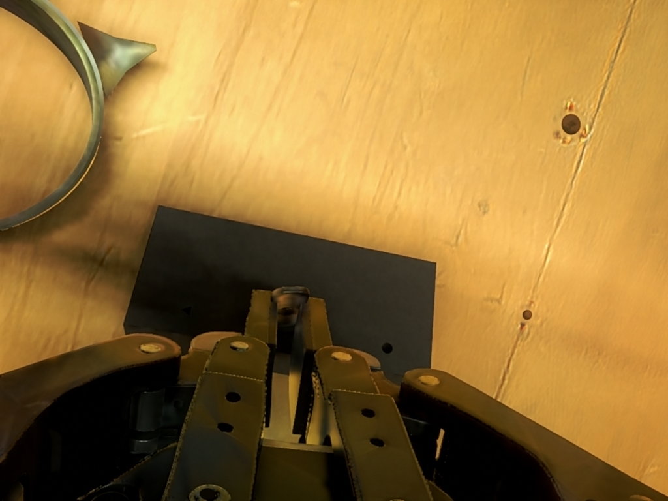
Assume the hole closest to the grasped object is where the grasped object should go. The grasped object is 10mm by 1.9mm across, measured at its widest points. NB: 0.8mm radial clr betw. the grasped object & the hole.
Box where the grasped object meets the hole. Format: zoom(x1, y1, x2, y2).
zoom(220, 260, 330, 370)
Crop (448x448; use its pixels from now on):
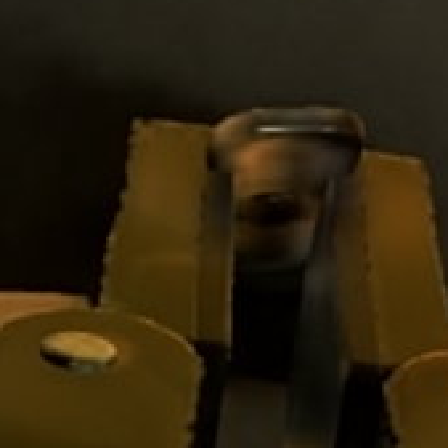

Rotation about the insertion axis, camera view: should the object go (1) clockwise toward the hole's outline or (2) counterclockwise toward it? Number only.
1

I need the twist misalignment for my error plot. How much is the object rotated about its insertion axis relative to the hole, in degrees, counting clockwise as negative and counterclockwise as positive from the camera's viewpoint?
13°

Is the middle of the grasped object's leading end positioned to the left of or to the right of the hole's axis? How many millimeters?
left, 3 mm

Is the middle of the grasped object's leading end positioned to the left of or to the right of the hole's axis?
left

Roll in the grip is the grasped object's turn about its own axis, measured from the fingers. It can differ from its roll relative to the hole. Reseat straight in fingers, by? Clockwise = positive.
+10°

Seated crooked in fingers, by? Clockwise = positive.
-10°

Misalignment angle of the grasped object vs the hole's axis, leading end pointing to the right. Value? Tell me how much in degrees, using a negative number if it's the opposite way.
0

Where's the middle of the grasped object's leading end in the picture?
(249, 262)

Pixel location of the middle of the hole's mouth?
(281, 283)

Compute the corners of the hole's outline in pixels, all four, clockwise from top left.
(207, 246), (362, 276), (356, 320), (199, 290)

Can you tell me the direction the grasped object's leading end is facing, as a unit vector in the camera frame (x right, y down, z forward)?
[-0.19, 0.45, 0.87]

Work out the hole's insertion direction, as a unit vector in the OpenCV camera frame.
[-0.20, 0.45, 0.87]

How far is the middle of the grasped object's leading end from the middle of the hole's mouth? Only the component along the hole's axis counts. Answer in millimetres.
2 mm

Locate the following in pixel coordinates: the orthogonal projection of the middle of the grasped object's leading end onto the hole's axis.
(285, 273)

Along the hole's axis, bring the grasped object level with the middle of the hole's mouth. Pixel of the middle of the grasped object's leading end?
(245, 272)
